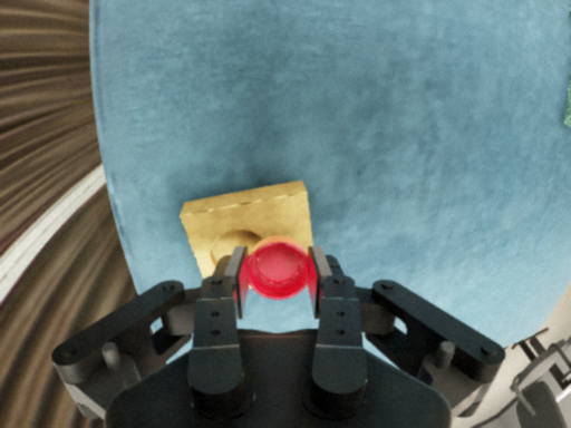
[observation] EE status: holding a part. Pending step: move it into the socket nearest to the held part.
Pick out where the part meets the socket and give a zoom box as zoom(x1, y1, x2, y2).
zoom(170, 120, 370, 320)
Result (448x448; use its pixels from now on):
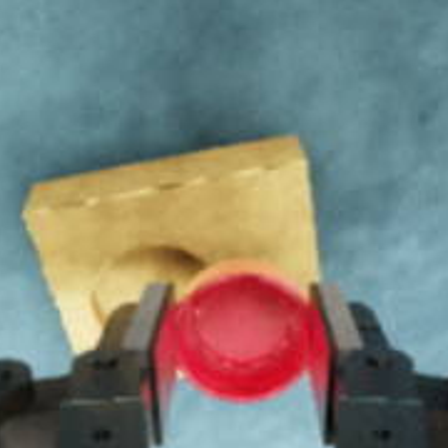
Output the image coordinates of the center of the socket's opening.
[156, 301]
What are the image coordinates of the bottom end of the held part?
[242, 319]
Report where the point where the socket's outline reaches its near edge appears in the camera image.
[149, 244]
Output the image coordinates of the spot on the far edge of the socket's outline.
[162, 351]
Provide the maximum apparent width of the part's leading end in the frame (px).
132 px
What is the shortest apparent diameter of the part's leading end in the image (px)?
119 px
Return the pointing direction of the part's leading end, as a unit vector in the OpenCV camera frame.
[-0.04, -0.27, 0.96]
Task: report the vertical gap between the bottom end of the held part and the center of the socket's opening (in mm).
19.1 mm
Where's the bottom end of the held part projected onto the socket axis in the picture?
[155, 347]
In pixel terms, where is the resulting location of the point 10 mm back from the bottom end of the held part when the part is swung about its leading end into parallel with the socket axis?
[246, 346]
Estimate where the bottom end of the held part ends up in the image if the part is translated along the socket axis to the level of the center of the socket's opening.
[234, 274]
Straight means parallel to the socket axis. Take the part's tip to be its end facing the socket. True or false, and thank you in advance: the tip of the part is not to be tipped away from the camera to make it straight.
True
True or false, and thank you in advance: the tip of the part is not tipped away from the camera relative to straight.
False
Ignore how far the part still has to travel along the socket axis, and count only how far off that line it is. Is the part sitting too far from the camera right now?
No
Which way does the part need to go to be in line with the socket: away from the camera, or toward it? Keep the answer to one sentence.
It needs to go away from the camera.
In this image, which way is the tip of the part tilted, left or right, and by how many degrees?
Right, 5 degrees
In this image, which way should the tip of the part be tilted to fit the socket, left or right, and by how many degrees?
Left, 5 degrees
